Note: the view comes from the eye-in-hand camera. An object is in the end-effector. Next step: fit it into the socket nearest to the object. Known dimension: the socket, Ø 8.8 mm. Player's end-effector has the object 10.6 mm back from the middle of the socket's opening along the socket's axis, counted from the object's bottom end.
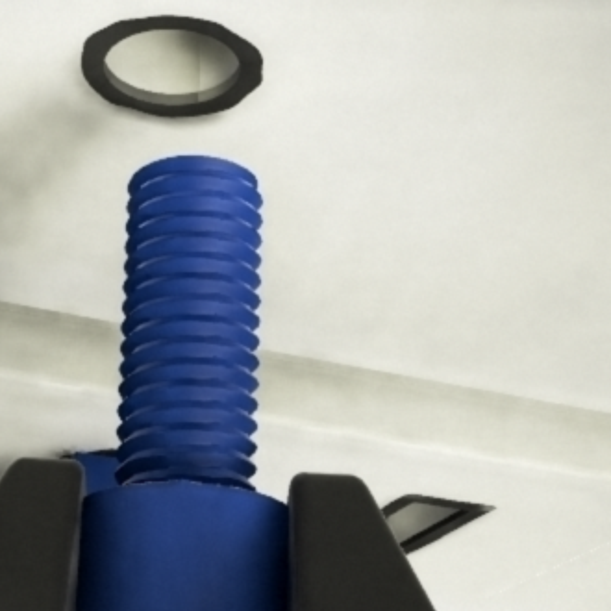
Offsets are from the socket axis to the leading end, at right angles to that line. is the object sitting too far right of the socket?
yes
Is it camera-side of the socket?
Yes.
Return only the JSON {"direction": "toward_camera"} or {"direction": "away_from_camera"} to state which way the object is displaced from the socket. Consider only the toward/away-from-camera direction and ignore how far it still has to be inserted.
{"direction": "toward_camera"}
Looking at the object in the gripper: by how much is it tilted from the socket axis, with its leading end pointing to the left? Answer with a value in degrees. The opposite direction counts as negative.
0
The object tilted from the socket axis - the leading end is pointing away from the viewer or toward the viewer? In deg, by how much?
3° toward
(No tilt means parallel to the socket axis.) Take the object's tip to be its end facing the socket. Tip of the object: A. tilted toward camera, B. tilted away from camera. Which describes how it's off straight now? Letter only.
A
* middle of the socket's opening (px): (171, 68)
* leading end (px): (195, 186)
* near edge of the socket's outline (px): (172, 28)
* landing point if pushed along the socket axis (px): (199, 36)
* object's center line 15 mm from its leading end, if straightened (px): (188, 417)
